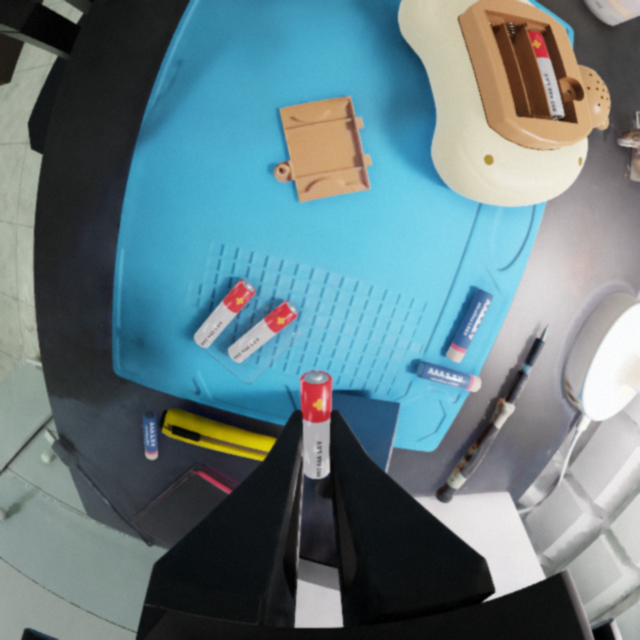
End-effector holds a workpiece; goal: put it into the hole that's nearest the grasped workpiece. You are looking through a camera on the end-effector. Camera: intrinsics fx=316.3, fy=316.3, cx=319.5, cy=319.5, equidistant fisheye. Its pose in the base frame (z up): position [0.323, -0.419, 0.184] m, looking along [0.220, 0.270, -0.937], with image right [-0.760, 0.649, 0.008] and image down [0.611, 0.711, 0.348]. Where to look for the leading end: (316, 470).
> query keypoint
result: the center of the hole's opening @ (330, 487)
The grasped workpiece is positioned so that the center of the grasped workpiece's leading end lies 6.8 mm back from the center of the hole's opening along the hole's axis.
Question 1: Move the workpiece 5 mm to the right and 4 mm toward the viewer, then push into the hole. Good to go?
Yes. It's already straight, so go ahead.

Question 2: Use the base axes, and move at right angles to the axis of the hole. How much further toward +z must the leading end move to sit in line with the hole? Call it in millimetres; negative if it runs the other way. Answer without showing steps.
4

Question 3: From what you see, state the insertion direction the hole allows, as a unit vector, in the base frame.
[0.64, 0.77, 0.00]

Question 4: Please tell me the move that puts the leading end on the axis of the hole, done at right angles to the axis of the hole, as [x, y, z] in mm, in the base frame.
[-4.1, 3.4, 3.7]

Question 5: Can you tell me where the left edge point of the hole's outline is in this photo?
(315, 488)

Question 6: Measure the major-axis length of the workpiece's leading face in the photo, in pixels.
26 px

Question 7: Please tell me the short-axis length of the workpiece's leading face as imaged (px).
18 px

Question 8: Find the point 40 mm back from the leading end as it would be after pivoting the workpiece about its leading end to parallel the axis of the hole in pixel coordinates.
(314, 386)

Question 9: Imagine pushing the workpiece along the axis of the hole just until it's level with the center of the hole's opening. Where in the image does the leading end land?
(316, 481)

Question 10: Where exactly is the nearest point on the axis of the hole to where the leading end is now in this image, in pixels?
(330, 477)
